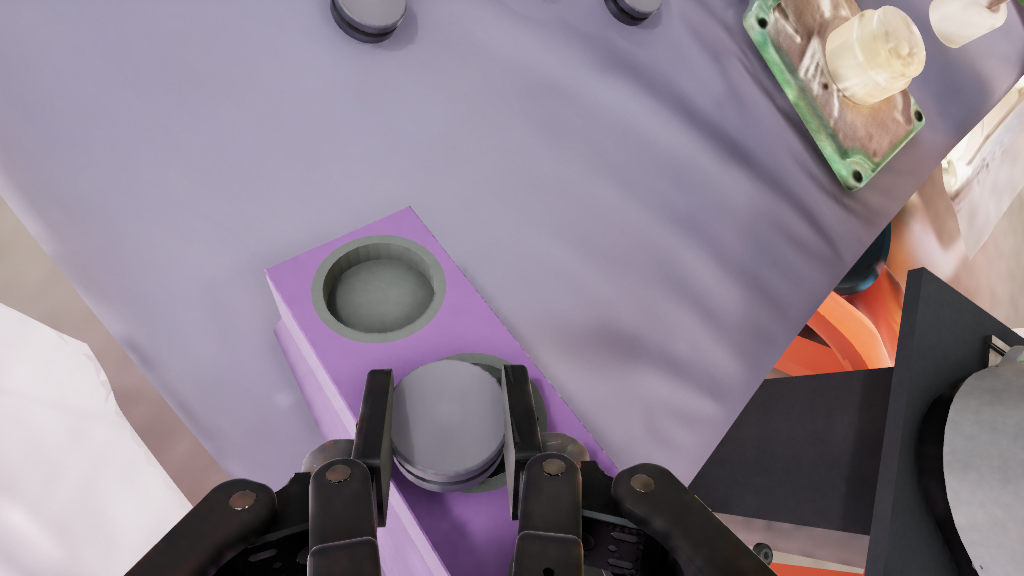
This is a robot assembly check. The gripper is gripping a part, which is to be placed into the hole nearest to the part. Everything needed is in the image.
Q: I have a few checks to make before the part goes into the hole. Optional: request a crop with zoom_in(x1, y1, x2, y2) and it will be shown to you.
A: zoom_in(270, 216, 630, 576)
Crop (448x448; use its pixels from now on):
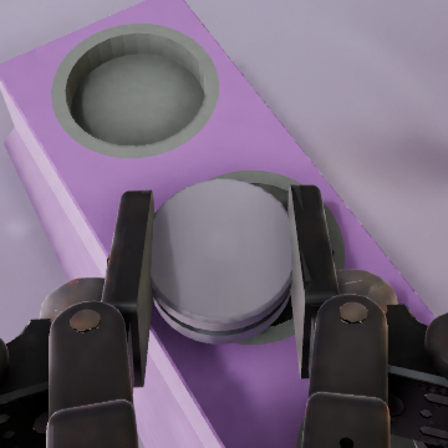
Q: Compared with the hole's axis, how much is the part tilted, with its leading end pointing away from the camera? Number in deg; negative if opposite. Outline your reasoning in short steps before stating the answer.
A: If it were straight, the part would be seen about 22° from end-on
It's seen about 23° from end-on
Its back end leans 23 - 22 = 1° further from the camera, so its leading end points nearer to the camera
So: -1
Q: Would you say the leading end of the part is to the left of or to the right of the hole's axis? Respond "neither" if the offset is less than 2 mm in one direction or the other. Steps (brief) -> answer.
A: Leading end at [222, 274], hole at [252, 251]
Gap along the axis ≈ 2.0 mm
Pushed straight in, it lands at [222, 277]
Its miss has a component of 28.9 px to the left
Scale that way ≈ 4.2 px/mm
Offset = 28.9 / 4.2 = 6.9 mm
So: Left
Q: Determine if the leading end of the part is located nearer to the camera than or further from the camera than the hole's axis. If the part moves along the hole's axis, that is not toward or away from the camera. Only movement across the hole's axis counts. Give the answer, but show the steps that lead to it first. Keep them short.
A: Leading end at [222, 274], hole at [252, 251]
Gap along the axis ≈ 2.0 mm
Pushed straight in, it lands at [222, 277]
Its miss has a component of 26.9 px nearer to the camera
Scale that way ≈ 3.95 px/mm
Offset = 26.9 / 3.95 = 6.8 mm
So: Nearer
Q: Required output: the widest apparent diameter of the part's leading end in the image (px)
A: 145 px
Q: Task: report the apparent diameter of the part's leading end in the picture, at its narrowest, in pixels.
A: 135 px
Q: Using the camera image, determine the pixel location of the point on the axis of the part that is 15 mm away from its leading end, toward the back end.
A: [221, 247]
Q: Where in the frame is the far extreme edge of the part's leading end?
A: [226, 209]
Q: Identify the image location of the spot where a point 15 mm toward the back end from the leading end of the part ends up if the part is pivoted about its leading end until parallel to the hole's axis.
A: [222, 247]
